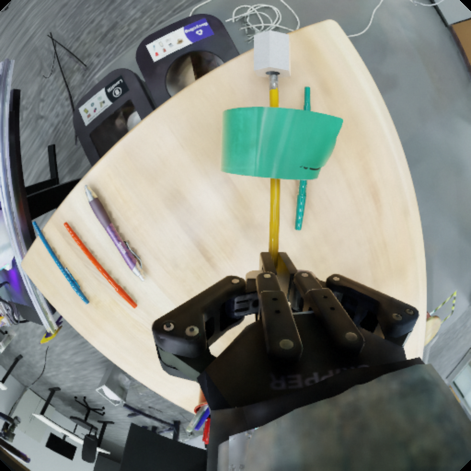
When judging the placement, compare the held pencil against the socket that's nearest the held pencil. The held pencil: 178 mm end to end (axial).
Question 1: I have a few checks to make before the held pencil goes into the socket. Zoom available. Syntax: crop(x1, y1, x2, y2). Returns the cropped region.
crop(210, 30, 310, 130)
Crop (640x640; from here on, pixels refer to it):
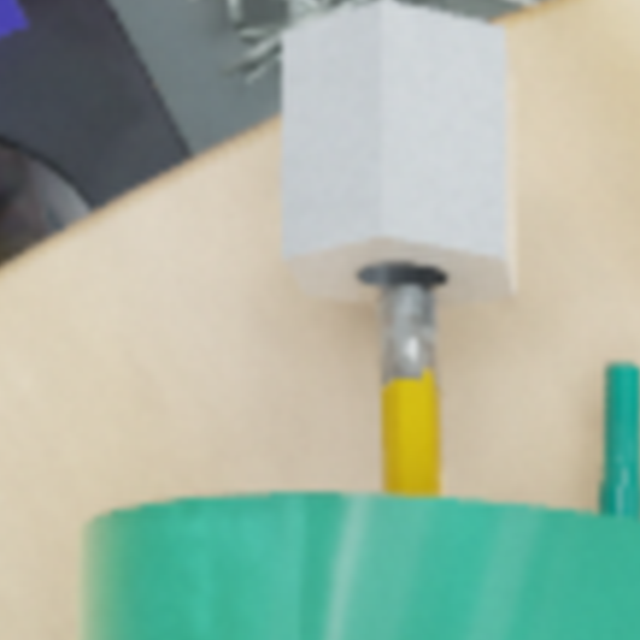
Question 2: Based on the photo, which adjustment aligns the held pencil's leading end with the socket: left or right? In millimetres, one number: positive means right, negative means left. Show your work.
Leading end at [406, 300], socket at [401, 276]
Gap along the axis ≈ 3.6 mm
Pushed straight in, it lands at [407, 276]
Its miss has a component of 5.7 px right
Scale that way ≈ 7.67 px/mm
Offset = 5.7 / 7.67 = 0.7 mm
Answer: -0.7
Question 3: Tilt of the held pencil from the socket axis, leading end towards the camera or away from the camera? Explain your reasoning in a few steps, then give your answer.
If it were straight, the held pencil would be seen about 72° from end-on
It's seen about 56° from end-on
Its rear end leans 72 - 56 = 16° towards the camera, so its leading end points away from the camera
Answer: away
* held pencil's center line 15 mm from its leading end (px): [411, 392]
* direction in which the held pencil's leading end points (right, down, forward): [0.02, -0.99, -0.11]
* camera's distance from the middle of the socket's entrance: 20.4 cm
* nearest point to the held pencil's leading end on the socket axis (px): [401, 300]
